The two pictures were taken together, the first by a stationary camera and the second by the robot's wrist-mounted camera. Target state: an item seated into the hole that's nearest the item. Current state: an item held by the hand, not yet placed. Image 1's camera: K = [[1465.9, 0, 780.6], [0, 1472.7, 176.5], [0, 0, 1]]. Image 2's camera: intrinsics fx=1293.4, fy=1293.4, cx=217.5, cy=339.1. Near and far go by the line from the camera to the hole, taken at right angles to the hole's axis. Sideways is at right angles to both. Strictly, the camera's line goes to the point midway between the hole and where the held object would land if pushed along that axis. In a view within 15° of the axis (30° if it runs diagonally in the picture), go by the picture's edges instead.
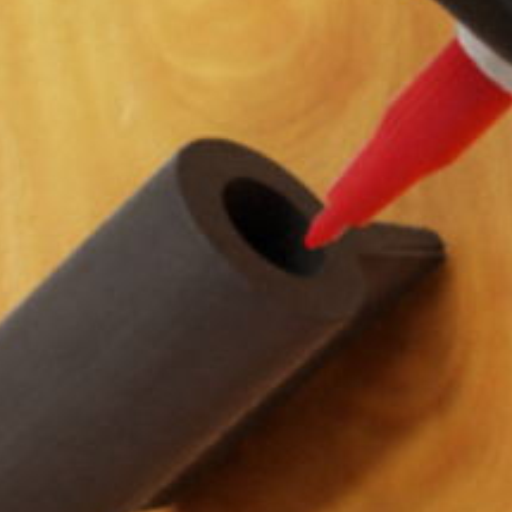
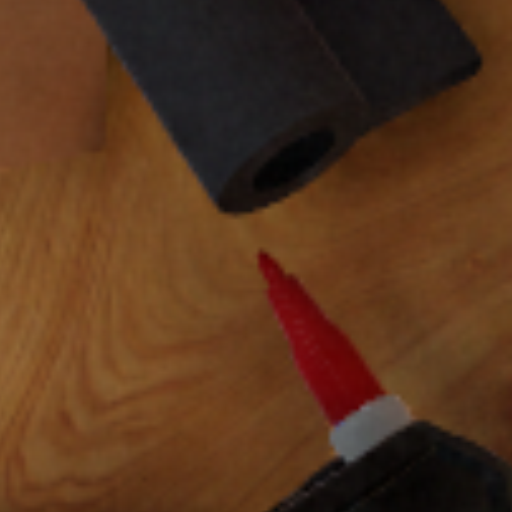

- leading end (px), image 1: (309,244)
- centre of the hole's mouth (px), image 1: (275,226)
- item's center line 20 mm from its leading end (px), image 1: (463,91)
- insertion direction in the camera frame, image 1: [-0.75, 0.63, 0.20]
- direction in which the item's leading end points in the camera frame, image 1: [-0.72, 0.65, 0.22]
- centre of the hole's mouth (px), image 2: (294,160)
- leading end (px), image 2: (259,252)
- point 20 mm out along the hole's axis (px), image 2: (384,294)
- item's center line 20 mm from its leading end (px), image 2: (344,386)
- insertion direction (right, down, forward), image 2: [-0.52, -0.82, 0.24]
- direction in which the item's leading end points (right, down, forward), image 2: [-0.50, -0.82, 0.27]
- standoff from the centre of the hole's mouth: 6 mm
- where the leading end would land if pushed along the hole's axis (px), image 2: (234,213)
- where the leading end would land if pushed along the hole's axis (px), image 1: (261,288)

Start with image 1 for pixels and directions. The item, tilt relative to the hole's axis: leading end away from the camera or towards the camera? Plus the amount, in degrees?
away, 1 degree

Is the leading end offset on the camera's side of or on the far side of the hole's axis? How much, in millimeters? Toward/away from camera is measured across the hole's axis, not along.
camera's side, 10 mm

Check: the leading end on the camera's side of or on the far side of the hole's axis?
camera's side

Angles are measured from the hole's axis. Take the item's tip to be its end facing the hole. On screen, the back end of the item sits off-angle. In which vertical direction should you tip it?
Down

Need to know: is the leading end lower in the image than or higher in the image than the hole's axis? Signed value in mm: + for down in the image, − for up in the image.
3

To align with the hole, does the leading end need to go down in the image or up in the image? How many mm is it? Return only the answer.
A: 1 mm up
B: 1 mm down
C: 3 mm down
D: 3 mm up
D
